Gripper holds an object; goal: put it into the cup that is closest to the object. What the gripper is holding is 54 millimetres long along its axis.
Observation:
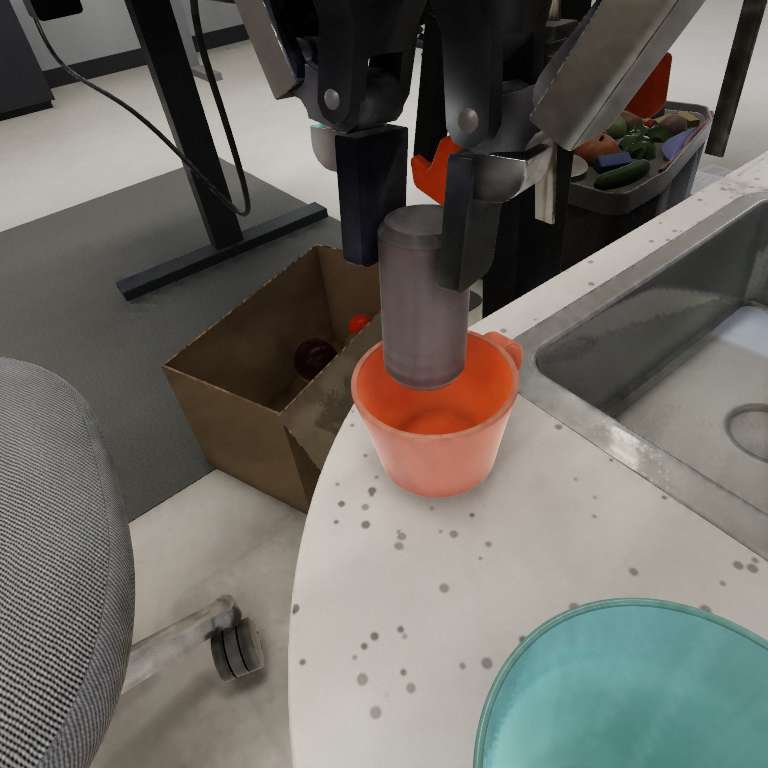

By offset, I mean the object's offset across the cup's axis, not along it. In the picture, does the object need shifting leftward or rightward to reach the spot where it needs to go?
It needs shifting rightward.

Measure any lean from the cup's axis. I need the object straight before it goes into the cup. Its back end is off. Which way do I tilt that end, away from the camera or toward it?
Toward the camera.

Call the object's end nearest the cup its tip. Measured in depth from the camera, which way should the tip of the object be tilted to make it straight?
Away from the camera

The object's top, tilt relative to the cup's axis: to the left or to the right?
right

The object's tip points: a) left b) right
a

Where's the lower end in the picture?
(424, 370)

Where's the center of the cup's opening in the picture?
(433, 376)

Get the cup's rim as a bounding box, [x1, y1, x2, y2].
[357, 329, 512, 433]

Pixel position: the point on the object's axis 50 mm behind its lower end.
(425, 231)

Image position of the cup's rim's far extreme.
(430, 329)

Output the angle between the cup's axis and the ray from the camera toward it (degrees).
47.8°

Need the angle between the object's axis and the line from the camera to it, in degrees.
53.3°

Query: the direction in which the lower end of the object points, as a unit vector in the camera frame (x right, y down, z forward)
[0.04, 0.79, 0.62]

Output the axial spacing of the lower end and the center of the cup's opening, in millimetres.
3 mm

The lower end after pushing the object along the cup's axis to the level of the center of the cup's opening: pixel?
(424, 375)

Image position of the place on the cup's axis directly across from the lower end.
(433, 370)
